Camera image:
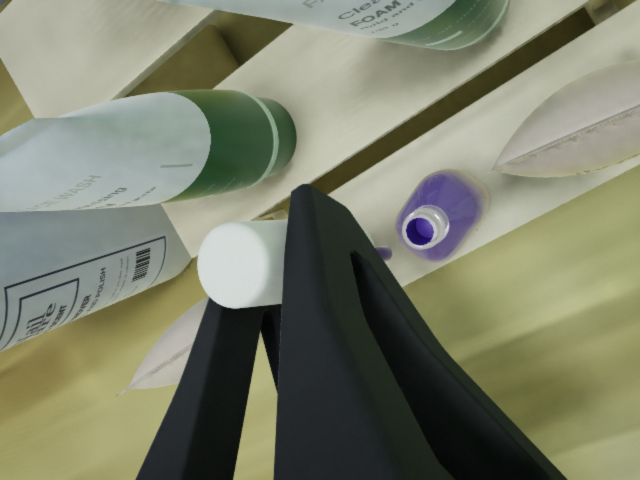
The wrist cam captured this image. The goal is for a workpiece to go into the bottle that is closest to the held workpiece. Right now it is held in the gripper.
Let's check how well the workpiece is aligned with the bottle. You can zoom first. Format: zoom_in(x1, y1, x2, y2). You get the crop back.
zoom_in(340, 170, 460, 290)
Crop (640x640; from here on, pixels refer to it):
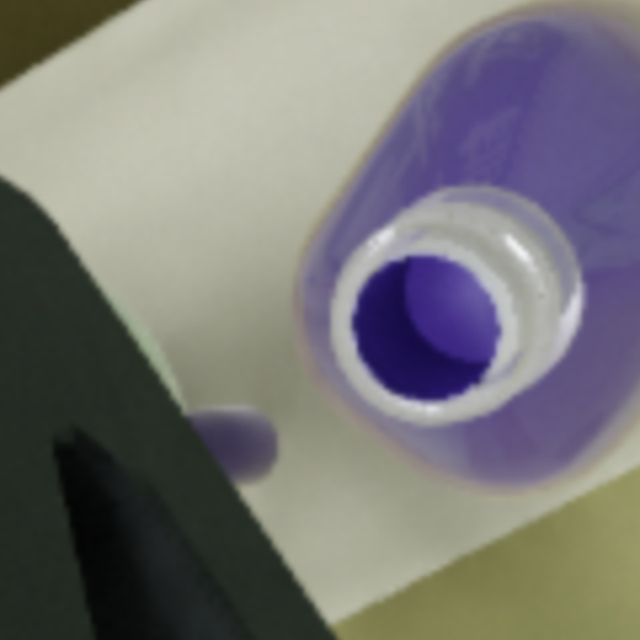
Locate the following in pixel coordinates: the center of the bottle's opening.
(424, 328)
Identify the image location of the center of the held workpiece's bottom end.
(251, 446)
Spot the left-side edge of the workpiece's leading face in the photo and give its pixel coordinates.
(212, 442)
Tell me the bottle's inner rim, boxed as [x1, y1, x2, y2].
[352, 255, 499, 402]
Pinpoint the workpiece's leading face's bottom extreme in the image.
(247, 487)
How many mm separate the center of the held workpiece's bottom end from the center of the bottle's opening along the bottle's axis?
46.5 mm
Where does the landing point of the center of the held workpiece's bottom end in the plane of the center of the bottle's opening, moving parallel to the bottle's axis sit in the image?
(482, 277)
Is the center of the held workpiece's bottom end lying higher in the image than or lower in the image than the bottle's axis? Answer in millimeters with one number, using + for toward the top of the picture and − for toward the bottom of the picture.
3.4
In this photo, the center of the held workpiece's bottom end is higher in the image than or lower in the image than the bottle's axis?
Higher
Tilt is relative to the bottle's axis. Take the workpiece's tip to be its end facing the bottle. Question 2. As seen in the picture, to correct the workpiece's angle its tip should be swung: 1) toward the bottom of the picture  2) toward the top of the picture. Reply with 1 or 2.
2
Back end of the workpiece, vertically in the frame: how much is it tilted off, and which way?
10.5°, up
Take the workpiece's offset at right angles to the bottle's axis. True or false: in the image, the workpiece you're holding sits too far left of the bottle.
False
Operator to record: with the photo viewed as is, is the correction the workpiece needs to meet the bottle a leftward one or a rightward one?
Leftward
